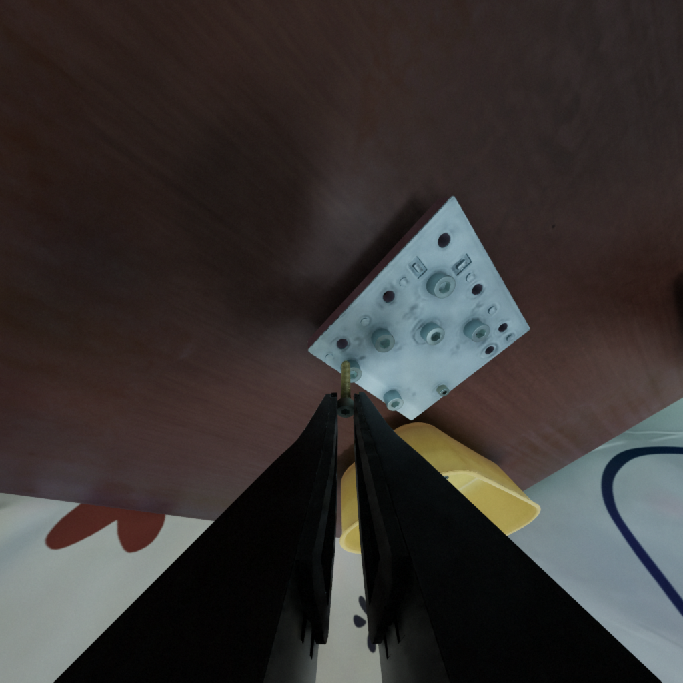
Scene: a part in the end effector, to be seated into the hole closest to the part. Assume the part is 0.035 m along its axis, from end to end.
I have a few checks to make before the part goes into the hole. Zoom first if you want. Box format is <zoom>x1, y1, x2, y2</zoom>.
<zoom>300, 320, 400, 420</zoom>
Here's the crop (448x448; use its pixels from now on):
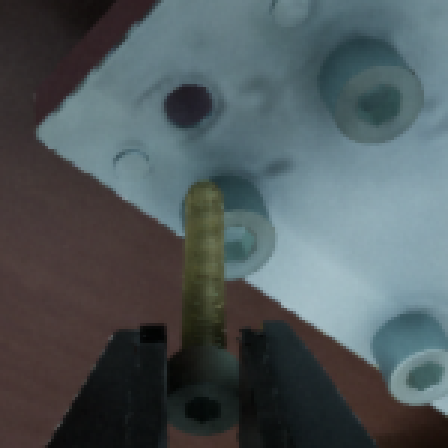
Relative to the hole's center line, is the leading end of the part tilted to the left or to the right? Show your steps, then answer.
Leading end at (205,190)
30 mm back along its center line: (203,370)
If it were straight, that would be at (254,354)
The difference has a component of 53.4 px to the left
At about 9.54 px/mm, that's 53.4 / 9.54 = 5.6 mm
Its back end leans asin(5.6 / 30) = 11° that way, so its leading end points to the right
Final answer: right
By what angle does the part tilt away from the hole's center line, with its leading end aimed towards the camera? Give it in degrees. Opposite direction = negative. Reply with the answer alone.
1
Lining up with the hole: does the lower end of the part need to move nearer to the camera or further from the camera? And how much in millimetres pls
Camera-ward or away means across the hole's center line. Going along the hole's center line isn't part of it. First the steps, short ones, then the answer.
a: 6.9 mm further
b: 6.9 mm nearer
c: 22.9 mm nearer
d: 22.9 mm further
Leading end at (205,190), hole at (189,106)
Gap along the axis ≈ 10.4 mm
Pushed straight in, it lands at (192,148)
Its miss has a component of 41.8 px further from the camera
Scale that way ≈ 6.04 px/mm
Offset = 41.8 / 6.04 = 6.9 mm
Final answer: b
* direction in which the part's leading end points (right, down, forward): [0.02, -0.55, 0.84]
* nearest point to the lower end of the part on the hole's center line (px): (201,146)
